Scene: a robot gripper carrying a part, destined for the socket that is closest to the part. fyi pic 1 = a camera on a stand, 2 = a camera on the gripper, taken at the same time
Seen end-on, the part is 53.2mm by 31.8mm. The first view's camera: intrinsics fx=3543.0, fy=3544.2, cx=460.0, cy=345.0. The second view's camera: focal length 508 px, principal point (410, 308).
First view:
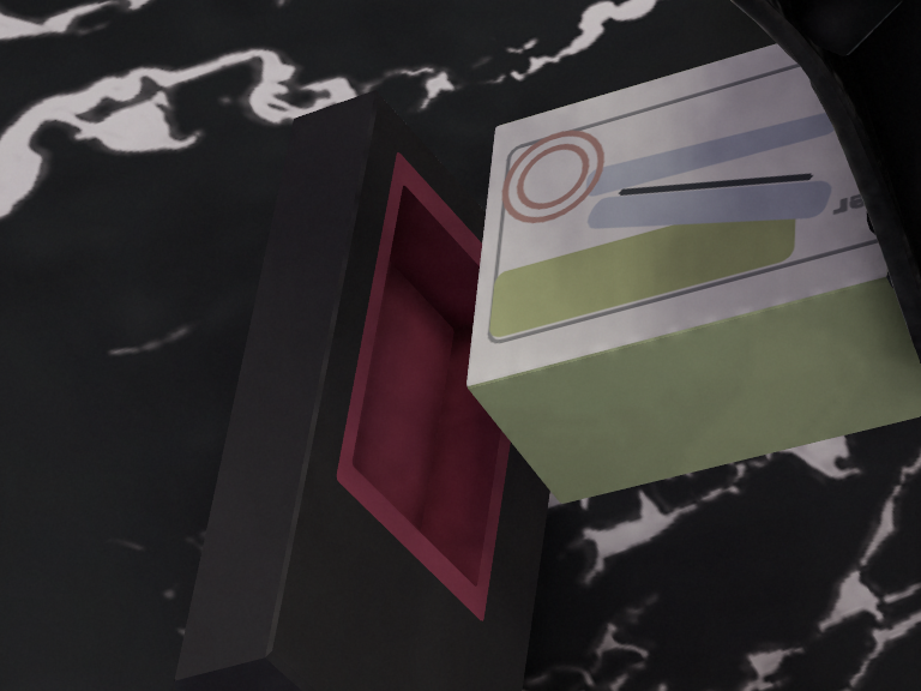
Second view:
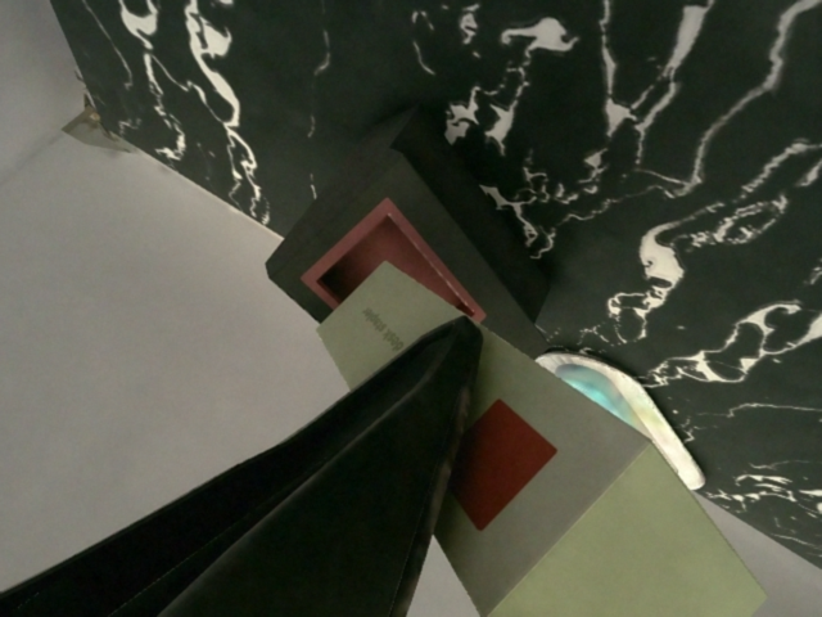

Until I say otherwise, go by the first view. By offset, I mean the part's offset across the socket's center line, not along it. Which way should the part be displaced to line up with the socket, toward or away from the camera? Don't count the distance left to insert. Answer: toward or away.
away
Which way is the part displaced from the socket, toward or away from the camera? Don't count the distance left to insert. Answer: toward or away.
toward
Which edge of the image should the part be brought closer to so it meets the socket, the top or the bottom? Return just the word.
bottom
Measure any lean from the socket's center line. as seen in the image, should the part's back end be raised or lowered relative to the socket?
it should be raised.
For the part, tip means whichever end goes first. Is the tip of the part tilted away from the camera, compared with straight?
No
